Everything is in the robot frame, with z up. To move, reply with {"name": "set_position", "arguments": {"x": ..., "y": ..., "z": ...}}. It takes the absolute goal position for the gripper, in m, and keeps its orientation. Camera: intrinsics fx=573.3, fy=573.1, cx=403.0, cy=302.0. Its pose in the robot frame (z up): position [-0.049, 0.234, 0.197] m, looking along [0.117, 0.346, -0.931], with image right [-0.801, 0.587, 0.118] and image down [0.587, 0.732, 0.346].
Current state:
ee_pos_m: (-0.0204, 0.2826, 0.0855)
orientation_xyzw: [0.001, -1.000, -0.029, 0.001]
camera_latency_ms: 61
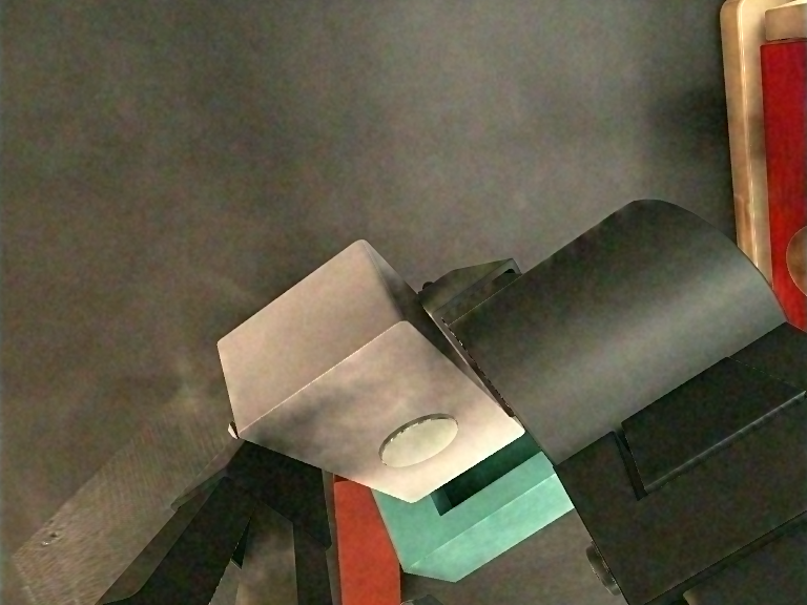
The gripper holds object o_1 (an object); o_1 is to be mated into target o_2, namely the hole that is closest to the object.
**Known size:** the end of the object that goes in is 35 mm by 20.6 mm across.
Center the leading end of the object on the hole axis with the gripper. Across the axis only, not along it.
{"name": "set_position", "arguments": {"x": -0.0193, "y": 0.2816, "z": 0.0838}}
